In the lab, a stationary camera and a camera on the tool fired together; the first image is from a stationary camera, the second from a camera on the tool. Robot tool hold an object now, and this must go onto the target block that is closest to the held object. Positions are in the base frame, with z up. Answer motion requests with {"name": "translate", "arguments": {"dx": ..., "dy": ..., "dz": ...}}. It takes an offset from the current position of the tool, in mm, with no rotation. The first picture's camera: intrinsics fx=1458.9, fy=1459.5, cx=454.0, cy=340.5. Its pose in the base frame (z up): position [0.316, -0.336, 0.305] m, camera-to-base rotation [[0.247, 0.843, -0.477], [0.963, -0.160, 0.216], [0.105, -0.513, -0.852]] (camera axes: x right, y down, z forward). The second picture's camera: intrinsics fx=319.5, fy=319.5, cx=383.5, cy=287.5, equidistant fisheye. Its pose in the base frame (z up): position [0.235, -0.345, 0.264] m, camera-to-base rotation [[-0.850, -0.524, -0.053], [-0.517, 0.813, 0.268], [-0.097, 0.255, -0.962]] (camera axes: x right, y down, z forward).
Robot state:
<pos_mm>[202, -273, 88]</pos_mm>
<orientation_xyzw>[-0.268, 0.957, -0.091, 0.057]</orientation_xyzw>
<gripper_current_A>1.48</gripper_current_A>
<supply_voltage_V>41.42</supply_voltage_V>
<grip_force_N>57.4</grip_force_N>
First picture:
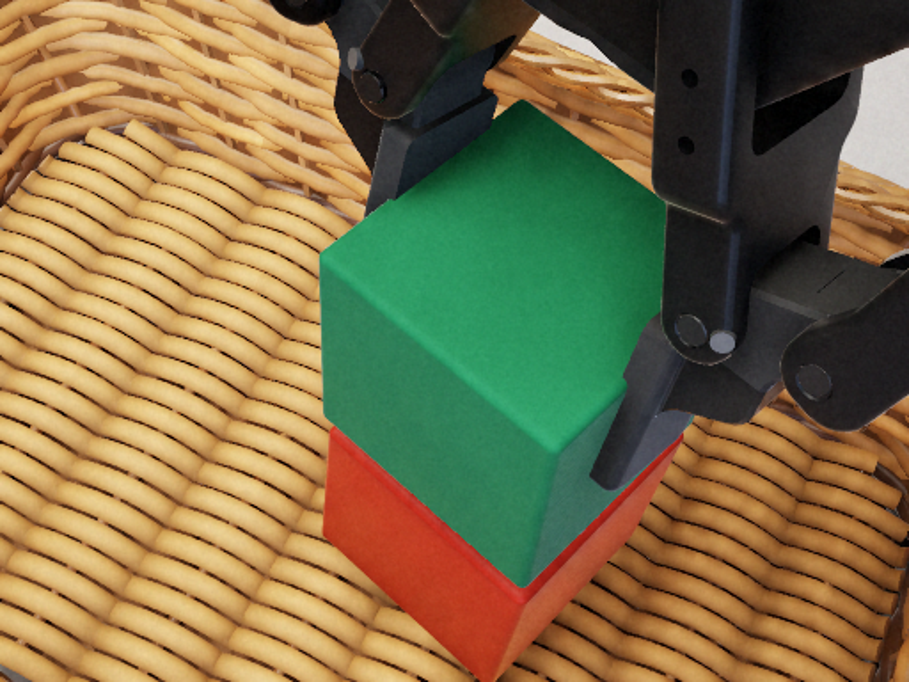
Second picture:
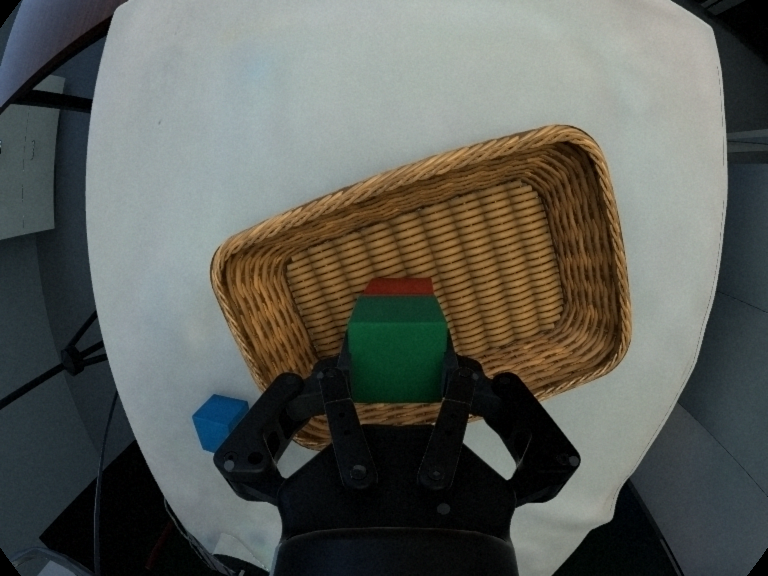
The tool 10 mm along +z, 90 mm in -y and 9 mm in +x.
{"name": "translate", "arguments": {"dx": 9, "dy": -90, "dz": 10}}
